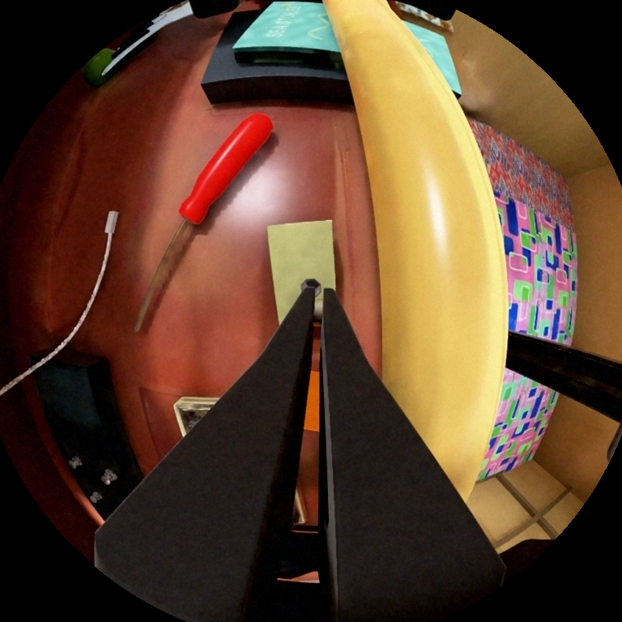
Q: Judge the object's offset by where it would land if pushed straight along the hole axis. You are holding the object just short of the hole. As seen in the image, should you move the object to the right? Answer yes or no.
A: No
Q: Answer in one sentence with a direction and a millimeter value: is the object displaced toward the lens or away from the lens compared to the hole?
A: It is displaced 1.3 mm away from the lens.
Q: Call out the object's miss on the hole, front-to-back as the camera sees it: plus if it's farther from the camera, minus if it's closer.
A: +1.3 mm
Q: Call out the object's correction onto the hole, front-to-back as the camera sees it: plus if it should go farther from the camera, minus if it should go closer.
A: -1.3 mm
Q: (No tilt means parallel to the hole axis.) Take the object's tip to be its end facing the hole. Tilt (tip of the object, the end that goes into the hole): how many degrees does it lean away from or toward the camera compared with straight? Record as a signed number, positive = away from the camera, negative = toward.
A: 17°
